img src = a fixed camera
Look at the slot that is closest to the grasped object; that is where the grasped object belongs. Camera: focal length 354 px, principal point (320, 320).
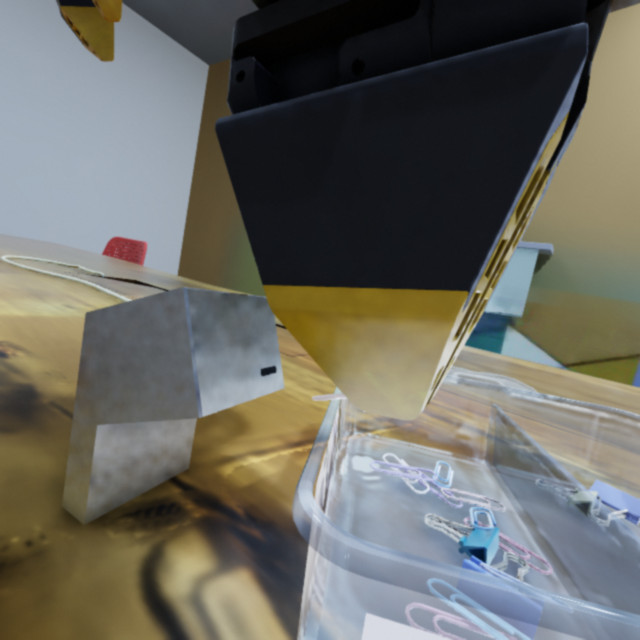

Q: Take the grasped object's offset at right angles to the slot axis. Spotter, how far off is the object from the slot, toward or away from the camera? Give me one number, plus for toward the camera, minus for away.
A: +4.9 mm
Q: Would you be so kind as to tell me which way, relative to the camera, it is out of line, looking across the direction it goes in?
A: Toward the camera
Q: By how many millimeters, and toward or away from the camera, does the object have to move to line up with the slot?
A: 4.9 mm away from the camera.
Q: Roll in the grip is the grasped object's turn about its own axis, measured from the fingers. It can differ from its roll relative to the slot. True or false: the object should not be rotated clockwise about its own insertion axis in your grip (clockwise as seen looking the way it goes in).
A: True
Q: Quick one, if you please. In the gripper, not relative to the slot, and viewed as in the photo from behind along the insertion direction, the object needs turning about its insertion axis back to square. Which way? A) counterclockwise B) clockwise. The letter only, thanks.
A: A
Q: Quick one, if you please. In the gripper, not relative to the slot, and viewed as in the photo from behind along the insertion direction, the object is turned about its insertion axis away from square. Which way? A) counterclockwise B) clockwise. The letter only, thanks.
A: B
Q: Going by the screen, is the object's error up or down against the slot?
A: The error is down on the screen.
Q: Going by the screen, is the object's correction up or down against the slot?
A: The correction is up on the screen.
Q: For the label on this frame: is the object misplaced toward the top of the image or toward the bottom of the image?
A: Bottom
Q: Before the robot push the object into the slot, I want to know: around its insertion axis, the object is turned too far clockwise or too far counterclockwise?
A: Too far clockwise
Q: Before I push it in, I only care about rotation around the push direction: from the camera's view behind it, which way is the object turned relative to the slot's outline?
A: Clockwise
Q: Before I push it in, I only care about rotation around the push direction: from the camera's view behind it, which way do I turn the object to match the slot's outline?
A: Counterclockwise
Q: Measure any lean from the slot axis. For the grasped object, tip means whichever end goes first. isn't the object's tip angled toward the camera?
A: no
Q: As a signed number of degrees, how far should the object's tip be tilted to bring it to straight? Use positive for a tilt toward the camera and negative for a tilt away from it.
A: +5°
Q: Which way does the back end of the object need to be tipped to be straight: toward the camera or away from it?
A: The back end needs to be tipped away from the camera.
